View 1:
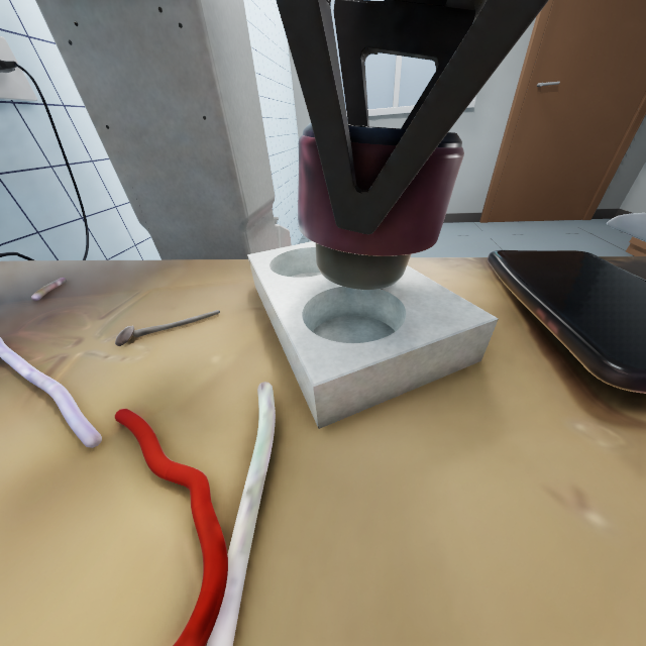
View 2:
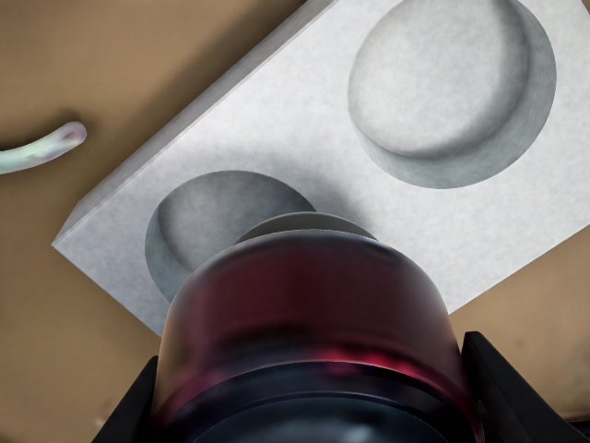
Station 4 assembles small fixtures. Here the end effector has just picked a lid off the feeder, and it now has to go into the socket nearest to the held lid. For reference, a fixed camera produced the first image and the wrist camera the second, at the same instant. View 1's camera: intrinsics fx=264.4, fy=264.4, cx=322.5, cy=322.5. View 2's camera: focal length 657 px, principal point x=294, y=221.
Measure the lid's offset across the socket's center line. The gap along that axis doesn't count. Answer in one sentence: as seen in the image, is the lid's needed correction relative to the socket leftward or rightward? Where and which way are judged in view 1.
Its needed correction is leftward.
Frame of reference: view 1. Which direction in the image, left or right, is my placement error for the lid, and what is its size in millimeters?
Right, 3.0 mm
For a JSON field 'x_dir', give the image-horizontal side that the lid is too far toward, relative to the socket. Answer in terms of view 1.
right
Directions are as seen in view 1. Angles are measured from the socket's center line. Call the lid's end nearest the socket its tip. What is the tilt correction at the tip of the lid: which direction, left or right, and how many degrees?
Right, 7.1°
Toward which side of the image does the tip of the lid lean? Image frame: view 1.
Left
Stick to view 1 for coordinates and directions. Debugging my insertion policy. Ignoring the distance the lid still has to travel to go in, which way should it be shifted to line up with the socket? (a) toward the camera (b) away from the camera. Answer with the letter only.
a
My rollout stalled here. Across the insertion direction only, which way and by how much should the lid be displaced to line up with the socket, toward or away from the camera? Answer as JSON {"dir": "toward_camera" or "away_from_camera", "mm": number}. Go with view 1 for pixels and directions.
{"dir": "toward_camera", "mm": 19.5}
